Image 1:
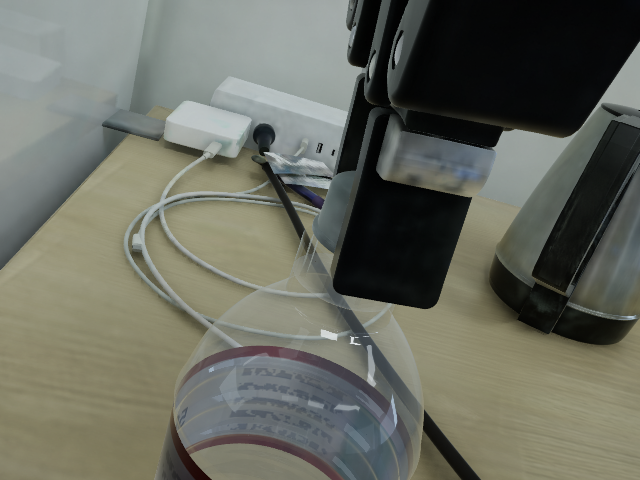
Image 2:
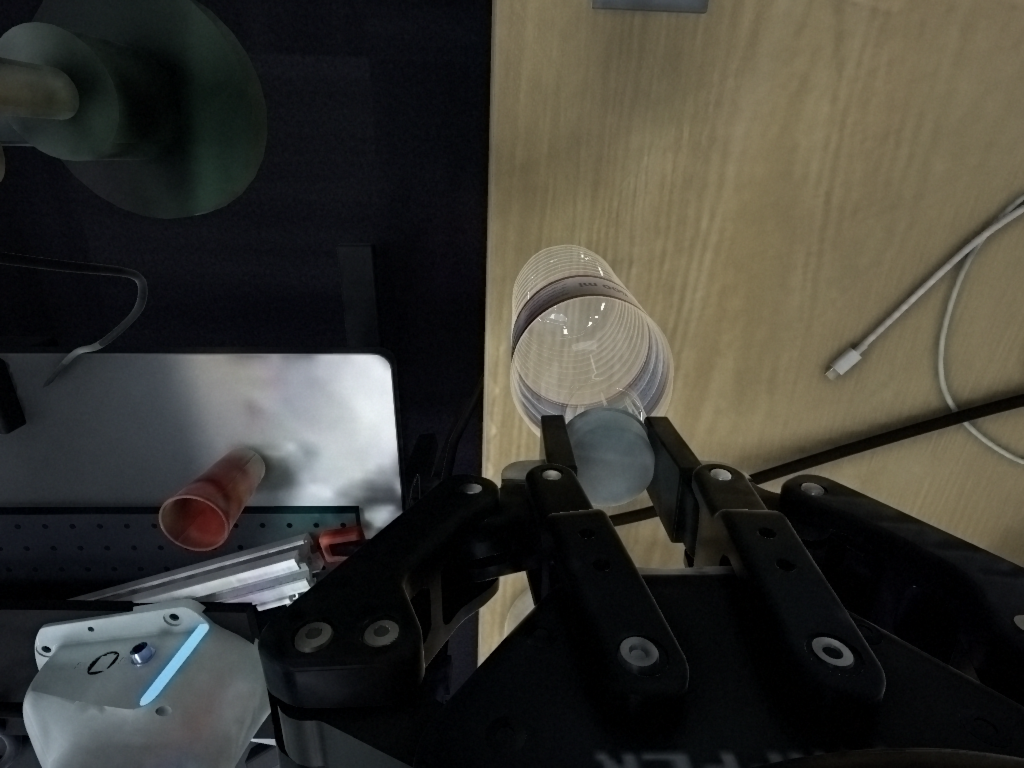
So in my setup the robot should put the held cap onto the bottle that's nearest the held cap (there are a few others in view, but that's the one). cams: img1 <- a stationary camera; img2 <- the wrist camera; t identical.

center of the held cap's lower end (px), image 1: (374, 244)
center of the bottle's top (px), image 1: (356, 248)
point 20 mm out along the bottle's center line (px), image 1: (384, 167)
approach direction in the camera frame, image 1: [-0.28, 0.87, 0.40]
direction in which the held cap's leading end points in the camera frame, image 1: [-0.28, 0.88, 0.39]
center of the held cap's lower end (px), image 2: (603, 448)
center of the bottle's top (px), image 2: (610, 435)
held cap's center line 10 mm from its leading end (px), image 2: (608, 465)
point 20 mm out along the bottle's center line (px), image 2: (621, 469)
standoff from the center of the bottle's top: 3.0 mm
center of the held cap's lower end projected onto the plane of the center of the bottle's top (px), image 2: (601, 443)
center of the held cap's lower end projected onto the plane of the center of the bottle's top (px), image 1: (370, 256)
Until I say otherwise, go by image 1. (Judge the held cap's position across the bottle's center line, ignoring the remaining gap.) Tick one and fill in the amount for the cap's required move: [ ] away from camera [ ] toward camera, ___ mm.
Away from camera, 1.6 mm
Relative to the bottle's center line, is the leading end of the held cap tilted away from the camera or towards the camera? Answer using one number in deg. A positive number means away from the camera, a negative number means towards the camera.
-1
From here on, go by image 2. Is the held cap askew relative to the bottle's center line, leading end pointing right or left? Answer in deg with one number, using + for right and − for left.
-1
